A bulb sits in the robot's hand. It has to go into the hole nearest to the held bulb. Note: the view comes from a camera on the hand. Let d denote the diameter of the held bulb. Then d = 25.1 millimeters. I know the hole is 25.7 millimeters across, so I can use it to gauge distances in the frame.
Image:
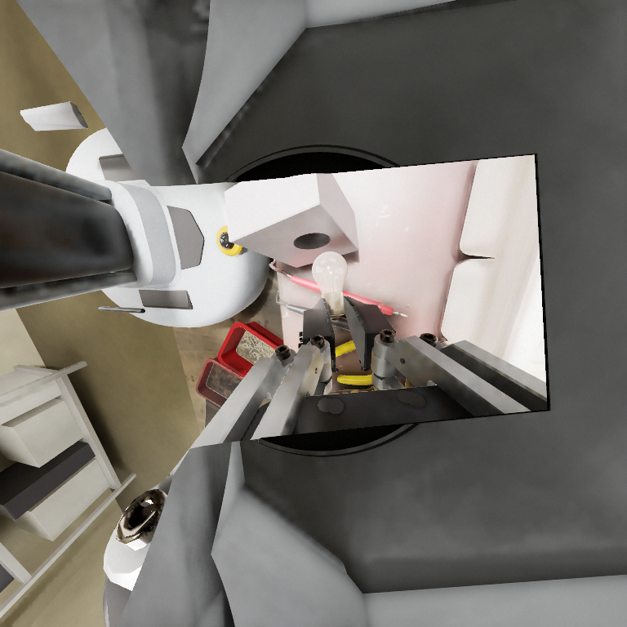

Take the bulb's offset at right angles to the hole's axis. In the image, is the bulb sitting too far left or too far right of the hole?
Right
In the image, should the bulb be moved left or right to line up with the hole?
Left
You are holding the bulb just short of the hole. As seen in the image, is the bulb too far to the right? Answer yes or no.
Yes
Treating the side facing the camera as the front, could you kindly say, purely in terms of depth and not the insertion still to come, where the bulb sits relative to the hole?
Behind it
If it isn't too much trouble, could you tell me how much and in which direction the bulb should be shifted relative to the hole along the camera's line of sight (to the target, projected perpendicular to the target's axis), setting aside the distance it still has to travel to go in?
4.5 mm toward the camera
